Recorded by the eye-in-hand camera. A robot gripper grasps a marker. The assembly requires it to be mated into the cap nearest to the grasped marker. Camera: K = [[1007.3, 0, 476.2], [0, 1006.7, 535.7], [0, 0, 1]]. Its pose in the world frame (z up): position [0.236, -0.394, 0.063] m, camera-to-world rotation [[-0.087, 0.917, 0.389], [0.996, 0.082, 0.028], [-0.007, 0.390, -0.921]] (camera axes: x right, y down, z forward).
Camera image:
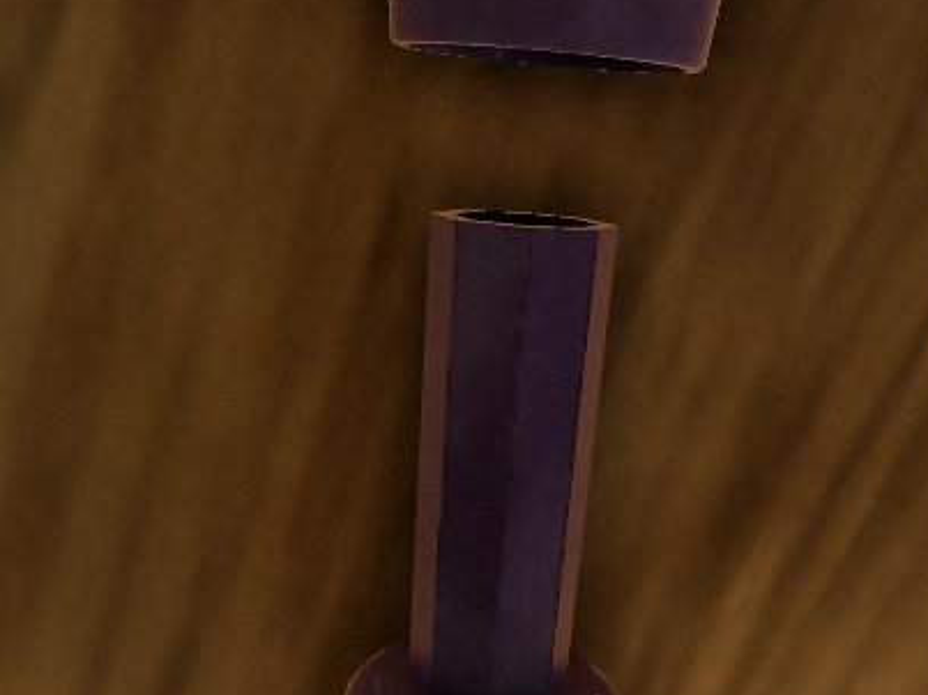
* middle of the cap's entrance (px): (546, 58)
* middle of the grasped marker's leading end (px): (524, 219)
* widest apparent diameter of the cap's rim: 283 px
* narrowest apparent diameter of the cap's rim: 15 px
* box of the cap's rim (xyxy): [406, 42, 687, 73]
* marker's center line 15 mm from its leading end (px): (500, 509)
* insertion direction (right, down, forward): [0.09, -0.92, -0.39]
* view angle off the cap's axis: 87 deg
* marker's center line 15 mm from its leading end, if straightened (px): (495, 507)
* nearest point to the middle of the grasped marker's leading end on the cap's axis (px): (530, 215)
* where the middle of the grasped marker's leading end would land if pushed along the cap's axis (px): (541, 56)
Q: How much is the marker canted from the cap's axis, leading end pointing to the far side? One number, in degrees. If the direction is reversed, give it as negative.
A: 1
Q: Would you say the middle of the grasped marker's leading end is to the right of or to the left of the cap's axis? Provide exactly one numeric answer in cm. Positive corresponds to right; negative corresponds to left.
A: -0.02
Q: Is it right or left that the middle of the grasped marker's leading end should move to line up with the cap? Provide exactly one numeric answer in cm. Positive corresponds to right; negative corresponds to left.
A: 0.02
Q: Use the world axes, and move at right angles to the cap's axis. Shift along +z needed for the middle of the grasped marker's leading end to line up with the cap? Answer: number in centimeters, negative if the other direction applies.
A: -0.20
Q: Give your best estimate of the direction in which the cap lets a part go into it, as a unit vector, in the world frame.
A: [-1.00, 0.00, 0.00]
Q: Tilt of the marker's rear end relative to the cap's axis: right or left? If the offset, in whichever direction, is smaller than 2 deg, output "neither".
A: neither
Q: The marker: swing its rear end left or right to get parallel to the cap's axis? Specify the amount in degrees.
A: left, 1 deg
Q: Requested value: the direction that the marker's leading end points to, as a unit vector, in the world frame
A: [-1.00, -0.02, -0.02]
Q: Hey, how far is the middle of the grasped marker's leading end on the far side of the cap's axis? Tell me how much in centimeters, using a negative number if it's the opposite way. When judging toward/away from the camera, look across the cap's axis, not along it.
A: -0.20
